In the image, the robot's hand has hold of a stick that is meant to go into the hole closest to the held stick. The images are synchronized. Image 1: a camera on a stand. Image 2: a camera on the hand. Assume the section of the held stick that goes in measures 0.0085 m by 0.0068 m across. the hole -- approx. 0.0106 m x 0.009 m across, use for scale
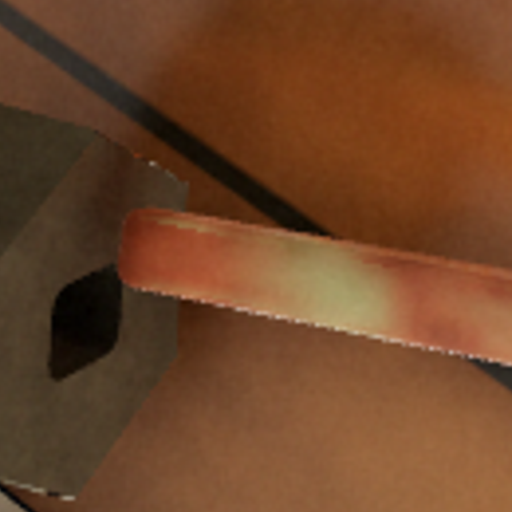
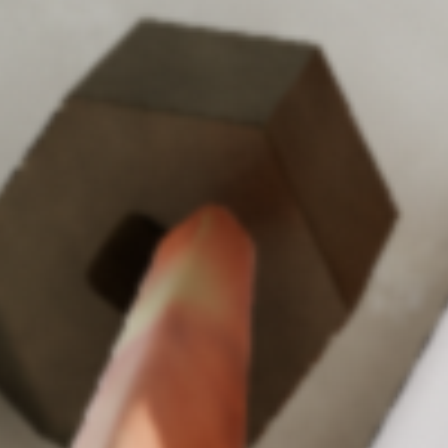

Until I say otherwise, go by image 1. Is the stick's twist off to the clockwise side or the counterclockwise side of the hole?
clockwise
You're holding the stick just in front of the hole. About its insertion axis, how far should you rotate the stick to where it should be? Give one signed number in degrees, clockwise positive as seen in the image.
-15°
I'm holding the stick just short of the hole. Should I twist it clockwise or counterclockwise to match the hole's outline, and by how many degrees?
Counterclockwise, 15 degrees.
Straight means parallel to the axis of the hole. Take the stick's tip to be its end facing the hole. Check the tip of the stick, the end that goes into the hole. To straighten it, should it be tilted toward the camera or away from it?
Away from it
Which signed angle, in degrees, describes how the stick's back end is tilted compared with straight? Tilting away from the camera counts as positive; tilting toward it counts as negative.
+7°
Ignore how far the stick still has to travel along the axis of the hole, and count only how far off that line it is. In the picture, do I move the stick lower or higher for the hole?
Move it lower in the picture.
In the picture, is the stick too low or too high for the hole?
It's too high in the picture.
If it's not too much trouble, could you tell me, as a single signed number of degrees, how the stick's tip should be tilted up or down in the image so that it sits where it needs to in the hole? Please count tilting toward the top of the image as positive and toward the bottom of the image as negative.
+6°
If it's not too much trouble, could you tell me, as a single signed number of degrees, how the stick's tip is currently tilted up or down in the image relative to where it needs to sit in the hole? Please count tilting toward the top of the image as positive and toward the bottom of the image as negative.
-6°
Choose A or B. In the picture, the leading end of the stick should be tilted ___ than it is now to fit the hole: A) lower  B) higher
B
